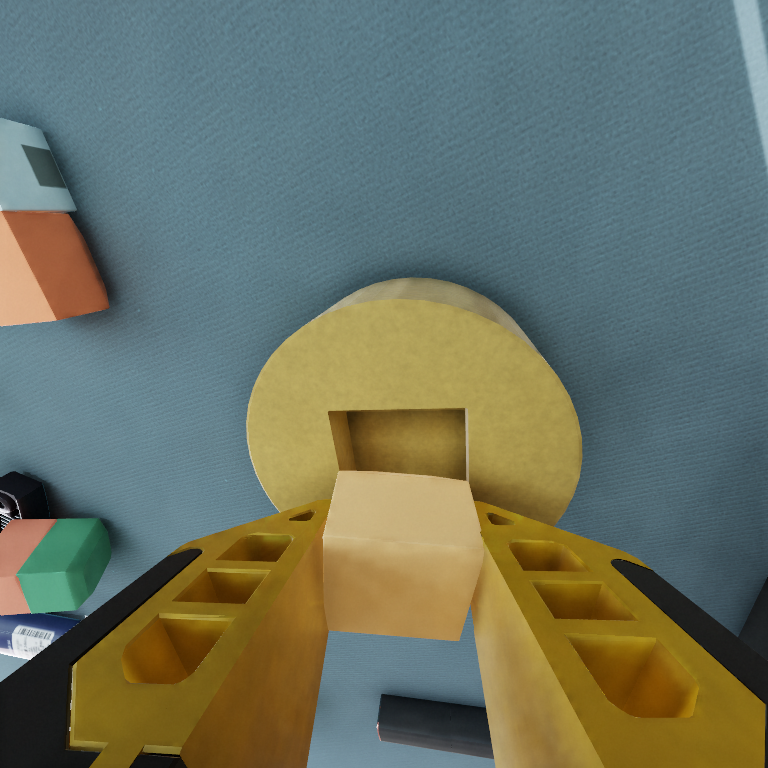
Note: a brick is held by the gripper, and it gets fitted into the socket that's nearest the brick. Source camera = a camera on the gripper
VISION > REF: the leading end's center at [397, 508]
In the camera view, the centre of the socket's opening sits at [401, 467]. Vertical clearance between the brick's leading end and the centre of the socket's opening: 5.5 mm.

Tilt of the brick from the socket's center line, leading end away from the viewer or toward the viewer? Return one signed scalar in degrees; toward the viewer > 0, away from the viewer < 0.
1
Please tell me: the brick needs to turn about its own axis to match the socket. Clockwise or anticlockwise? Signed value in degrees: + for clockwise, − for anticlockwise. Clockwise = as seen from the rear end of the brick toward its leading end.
-11
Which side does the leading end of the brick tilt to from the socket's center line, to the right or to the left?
left
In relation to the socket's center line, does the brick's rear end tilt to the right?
yes
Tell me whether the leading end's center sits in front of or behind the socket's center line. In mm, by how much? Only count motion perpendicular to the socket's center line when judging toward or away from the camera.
10.0 mm behind
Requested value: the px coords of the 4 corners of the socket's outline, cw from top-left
[327, 410], [468, 407], [469, 519], [348, 514]
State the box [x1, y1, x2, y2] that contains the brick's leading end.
[347, 466, 454, 545]
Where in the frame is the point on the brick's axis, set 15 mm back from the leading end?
[397, 556]
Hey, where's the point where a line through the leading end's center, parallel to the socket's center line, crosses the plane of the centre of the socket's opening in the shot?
[400, 494]
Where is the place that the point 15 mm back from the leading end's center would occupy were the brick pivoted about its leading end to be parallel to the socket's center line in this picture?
[390, 554]
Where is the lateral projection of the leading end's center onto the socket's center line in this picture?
[398, 480]
